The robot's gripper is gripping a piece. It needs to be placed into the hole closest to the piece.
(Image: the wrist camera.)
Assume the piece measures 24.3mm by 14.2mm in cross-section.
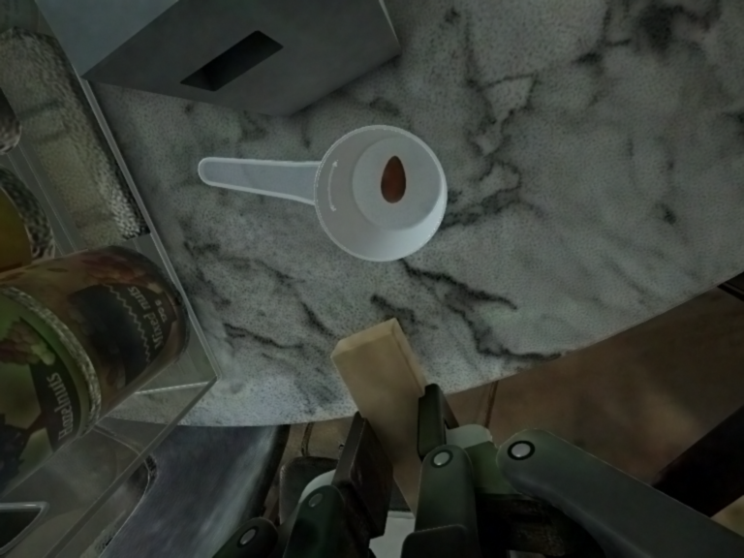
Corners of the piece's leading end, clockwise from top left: (338, 340), (395, 316), (392, 330), (328, 356)
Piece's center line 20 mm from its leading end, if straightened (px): (385, 381)
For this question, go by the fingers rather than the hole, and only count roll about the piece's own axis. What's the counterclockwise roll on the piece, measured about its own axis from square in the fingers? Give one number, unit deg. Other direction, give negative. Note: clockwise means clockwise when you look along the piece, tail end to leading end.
0
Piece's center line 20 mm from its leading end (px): (387, 383)
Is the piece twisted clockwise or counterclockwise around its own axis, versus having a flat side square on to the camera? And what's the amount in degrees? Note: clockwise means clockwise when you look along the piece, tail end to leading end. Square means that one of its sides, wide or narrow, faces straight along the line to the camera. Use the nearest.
18 degrees counterclockwise
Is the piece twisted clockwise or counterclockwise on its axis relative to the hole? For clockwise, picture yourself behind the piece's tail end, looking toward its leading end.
Clockwise
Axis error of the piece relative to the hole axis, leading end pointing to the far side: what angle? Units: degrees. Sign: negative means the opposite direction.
6
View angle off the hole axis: 68 degrees
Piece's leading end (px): (363, 335)
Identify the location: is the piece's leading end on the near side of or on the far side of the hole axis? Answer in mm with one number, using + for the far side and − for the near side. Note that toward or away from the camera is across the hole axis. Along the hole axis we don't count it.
10
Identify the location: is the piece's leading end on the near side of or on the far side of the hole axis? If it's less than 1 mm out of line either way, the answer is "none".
Far side
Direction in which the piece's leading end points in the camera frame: [-0.43, -0.89, -0.14]
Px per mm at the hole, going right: 3.8
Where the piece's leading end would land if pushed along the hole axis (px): (239, 78)
